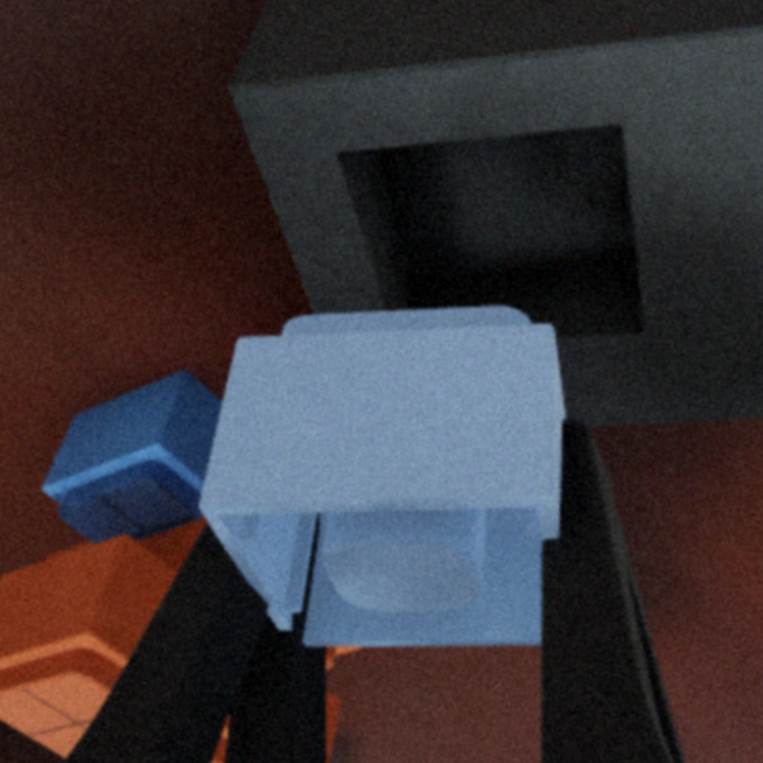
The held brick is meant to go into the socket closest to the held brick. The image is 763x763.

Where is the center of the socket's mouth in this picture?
[499, 247]

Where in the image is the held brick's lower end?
[422, 381]

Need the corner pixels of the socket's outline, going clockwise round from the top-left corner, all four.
[336, 152], [621, 123], [644, 333], [398, 348]

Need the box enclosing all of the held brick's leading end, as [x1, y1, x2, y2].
[276, 300, 551, 447]

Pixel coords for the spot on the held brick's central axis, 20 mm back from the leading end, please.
[406, 545]

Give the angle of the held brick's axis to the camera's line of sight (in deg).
55°

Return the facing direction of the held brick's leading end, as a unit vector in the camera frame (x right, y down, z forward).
[0.05, -0.77, 0.64]

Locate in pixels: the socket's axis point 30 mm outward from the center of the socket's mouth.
[479, 429]

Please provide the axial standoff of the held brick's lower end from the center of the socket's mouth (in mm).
23.9 mm

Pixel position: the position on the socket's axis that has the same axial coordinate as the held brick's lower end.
[483, 387]

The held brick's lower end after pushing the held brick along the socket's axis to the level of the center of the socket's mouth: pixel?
[445, 242]

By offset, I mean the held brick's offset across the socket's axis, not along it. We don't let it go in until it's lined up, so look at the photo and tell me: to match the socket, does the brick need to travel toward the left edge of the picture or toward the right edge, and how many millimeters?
Toward the right edge, 6.9 mm

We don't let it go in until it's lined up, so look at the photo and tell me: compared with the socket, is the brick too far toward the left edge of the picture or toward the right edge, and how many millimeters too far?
Toward the left edge, 6.9 mm

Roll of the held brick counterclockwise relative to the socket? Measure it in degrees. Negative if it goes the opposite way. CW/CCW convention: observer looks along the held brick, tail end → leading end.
-3

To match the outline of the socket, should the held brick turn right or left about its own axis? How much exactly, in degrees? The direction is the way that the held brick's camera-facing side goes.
left, 3°

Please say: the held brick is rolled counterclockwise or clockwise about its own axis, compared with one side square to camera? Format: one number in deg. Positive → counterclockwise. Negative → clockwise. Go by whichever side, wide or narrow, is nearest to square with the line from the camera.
13

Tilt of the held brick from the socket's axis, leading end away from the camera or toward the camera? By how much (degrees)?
toward, 7°

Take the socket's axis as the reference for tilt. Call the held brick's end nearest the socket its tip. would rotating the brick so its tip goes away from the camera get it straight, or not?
yes

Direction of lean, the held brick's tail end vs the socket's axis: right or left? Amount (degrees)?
right, 3°

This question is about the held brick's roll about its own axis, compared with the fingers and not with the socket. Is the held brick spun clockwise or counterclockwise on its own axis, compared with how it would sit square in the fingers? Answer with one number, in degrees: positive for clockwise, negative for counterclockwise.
7
